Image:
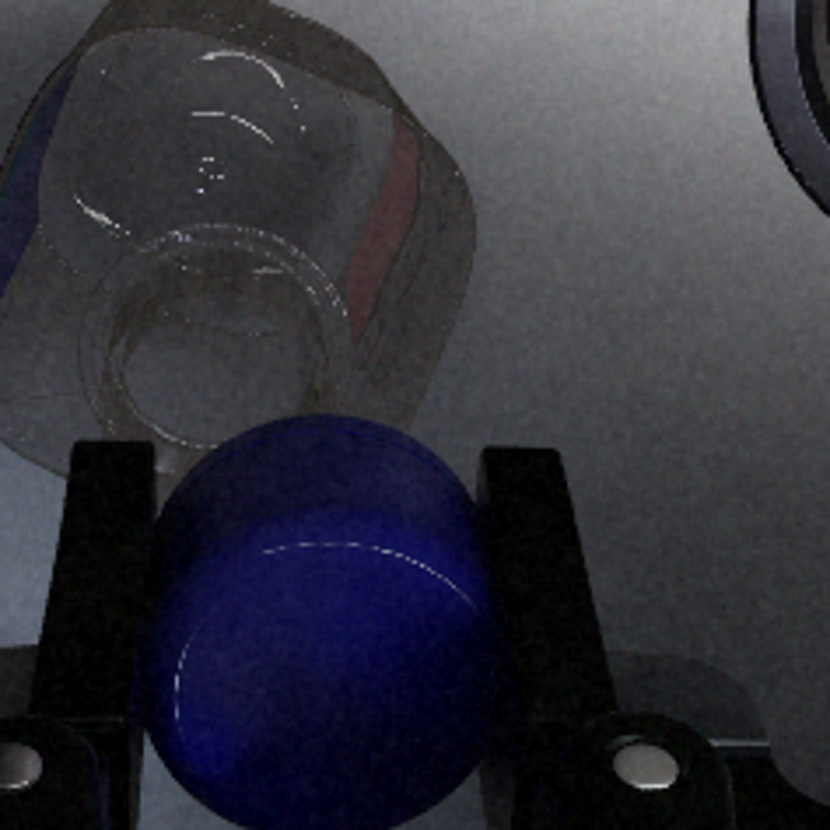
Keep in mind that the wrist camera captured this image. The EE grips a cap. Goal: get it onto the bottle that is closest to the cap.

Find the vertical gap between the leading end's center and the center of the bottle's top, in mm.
31 mm
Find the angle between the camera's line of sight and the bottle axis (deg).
17.2 degrees
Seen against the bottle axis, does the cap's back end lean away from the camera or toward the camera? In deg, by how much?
away, 4.2 degrees
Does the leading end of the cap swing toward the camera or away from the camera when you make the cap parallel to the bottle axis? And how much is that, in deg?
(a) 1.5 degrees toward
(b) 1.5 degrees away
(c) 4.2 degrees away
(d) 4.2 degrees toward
c
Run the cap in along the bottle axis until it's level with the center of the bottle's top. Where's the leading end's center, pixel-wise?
(303, 461)
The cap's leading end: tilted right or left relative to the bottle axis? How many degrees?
right, 1.6 degrees
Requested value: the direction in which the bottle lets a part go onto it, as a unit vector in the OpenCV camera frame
[-0.14, -0.23, 0.96]
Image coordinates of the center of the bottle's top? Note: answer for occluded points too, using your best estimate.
(218, 406)
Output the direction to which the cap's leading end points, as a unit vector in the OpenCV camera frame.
[-0.11, -0.30, 0.95]
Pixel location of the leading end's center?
(319, 570)
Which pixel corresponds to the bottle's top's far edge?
(227, 517)
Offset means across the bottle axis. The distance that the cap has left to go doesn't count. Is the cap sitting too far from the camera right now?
Yes
